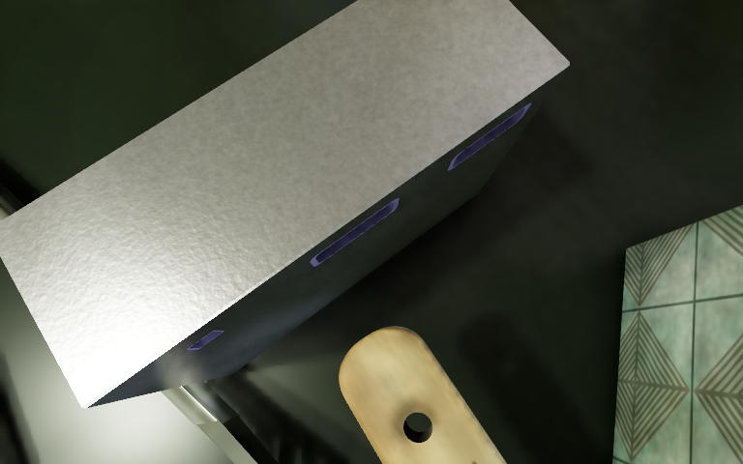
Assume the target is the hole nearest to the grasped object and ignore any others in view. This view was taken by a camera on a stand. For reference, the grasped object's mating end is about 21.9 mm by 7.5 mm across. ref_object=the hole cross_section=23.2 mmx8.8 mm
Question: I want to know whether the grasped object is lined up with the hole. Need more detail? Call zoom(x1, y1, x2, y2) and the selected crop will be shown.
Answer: zoom(150, 74, 540, 464)
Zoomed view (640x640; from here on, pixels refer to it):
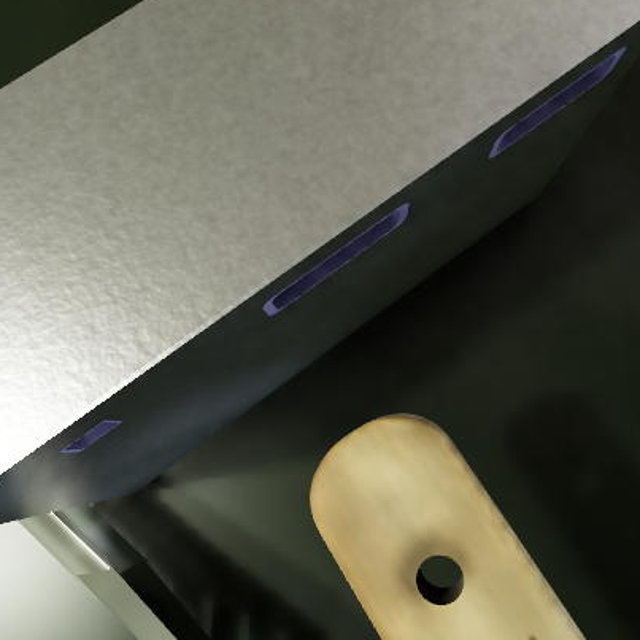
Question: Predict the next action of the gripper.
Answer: Swing the grasped object's back end 3° right, pivoting on its leading end. Turn it 10° clockwise, as seen from its back end. Move the grasped object 12.9 mm right and 1.2 mm away from the camera. Then slide it straight in.
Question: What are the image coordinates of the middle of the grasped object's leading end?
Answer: [352, 431]
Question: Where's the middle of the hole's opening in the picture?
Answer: [338, 260]
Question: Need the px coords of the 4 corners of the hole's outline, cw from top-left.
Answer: [270, 300], [401, 206], [398, 224], [277, 311]
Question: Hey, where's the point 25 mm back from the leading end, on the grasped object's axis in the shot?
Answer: [455, 593]
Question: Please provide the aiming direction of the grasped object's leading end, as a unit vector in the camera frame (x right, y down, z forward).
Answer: [-0.55, -0.81, 0.19]
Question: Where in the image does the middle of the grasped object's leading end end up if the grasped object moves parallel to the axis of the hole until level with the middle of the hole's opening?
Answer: [266, 310]
